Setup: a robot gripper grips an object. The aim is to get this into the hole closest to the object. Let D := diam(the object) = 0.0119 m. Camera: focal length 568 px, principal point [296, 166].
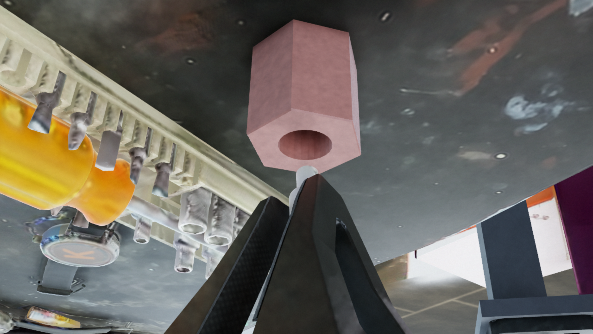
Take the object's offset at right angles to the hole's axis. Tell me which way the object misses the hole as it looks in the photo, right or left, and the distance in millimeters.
Right, 0.7 millimeters

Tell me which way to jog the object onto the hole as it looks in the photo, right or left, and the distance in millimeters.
Left, 0.7 millimeters

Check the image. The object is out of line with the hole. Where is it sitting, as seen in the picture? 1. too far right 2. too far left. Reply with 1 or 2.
1

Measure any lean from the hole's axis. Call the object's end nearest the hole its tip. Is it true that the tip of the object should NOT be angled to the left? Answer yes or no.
yes

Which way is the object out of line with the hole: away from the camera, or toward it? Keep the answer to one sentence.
It is out of line away from the camera.

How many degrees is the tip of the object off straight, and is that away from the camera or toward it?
17°, away from the camera
